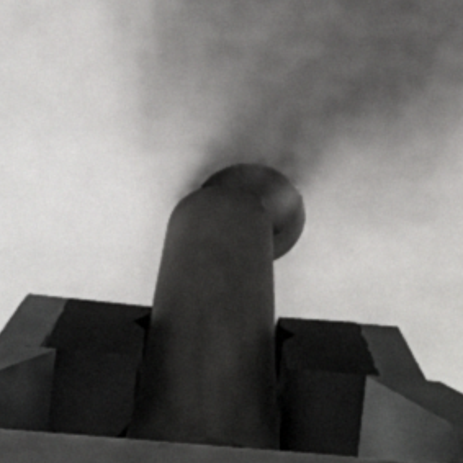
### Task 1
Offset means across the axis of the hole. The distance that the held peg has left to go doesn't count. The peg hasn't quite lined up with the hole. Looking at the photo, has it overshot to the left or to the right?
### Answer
It has overshot to the left.
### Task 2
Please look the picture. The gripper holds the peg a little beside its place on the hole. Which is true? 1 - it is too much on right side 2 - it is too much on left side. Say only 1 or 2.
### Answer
2
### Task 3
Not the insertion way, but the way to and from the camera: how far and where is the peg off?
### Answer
2.5 mm too far from the camera
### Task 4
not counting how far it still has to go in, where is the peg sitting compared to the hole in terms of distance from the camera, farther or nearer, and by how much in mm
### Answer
farther, 2.5 mm
